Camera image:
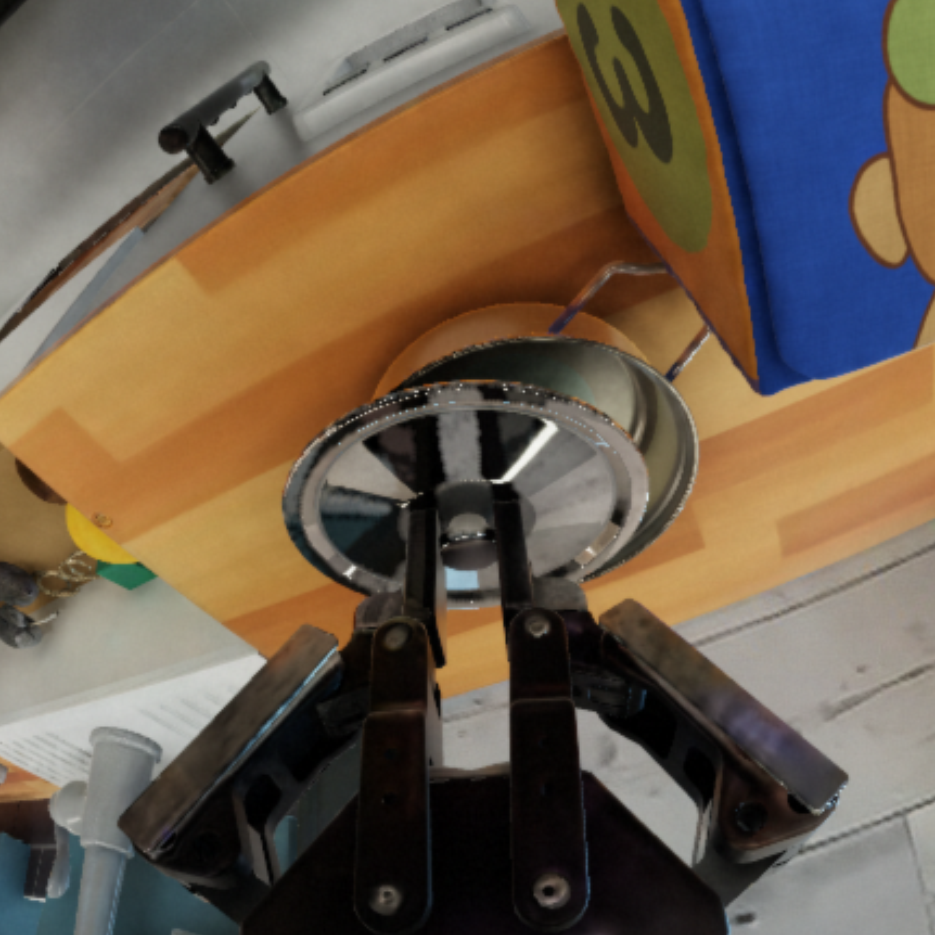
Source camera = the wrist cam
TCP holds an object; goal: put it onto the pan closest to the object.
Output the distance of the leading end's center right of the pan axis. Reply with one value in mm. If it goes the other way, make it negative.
-16.9

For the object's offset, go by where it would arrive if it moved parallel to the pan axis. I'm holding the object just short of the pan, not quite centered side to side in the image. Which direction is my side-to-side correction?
Rightward.

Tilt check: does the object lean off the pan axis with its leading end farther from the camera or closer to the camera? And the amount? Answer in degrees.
6° closer
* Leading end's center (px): (467, 512)
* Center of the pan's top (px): (526, 490)
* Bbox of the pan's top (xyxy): [346, 335, 700, 596]
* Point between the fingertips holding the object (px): (468, 528)
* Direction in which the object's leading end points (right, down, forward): [-0.04, -0.78, 0.63]
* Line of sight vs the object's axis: 53°
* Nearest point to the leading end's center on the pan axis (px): (529, 505)
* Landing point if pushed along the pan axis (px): (466, 497)
